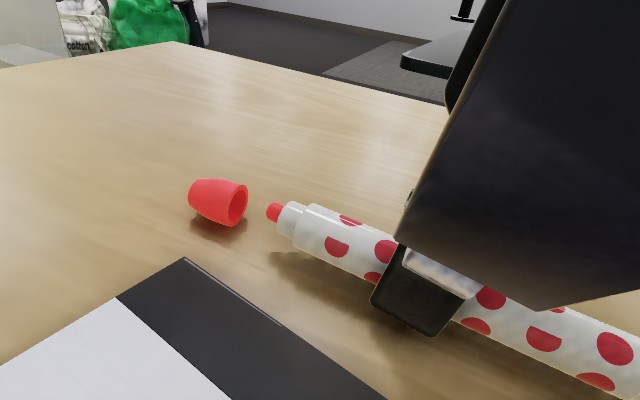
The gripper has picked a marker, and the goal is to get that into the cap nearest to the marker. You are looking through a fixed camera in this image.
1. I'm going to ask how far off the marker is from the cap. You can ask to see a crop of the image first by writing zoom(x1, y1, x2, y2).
zoom(170, 90, 430, 350)
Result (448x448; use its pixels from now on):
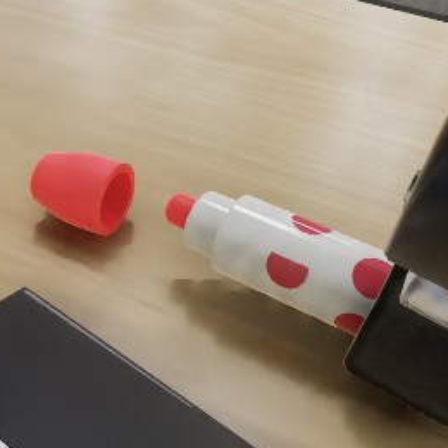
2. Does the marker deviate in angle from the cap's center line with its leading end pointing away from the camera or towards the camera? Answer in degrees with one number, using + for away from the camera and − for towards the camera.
+5
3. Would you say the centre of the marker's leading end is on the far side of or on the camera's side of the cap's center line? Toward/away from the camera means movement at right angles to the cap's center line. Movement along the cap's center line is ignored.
camera's side
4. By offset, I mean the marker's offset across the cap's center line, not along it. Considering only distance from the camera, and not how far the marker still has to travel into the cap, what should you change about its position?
Move it farther from the camera
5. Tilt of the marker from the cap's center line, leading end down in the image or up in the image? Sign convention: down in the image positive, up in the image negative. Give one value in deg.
-6
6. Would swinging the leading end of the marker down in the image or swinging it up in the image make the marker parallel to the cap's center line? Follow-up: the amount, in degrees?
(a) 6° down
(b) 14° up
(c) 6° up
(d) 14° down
a
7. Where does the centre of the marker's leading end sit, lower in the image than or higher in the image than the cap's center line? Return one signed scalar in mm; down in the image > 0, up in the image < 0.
-2.4
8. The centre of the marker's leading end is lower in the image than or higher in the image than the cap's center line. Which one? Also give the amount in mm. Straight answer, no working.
higher, 2.4 mm
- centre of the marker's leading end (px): x=170, y=205
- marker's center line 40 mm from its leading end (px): x=343, y=281
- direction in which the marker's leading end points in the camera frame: [-0.88, -0.36, 0.31]
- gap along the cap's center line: 15.7 mm
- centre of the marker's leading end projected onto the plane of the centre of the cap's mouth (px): x=106, y=185
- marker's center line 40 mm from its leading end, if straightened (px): x=352, y=263
